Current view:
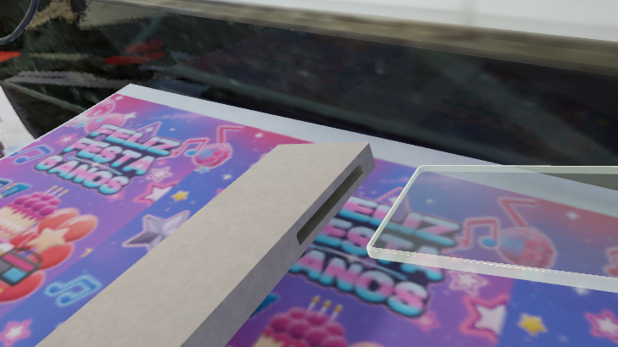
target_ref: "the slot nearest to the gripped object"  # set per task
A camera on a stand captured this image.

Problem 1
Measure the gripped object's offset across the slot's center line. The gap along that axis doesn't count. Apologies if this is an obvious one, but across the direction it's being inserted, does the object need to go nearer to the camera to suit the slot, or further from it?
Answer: further
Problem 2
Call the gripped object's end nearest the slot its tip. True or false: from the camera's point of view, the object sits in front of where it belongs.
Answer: True
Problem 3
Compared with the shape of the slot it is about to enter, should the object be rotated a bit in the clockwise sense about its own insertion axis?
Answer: Yes
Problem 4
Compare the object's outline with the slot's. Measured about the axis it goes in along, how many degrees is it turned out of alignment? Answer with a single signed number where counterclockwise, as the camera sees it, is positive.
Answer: +2 degrees
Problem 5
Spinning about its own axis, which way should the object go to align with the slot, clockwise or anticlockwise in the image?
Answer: It should go clockwise.
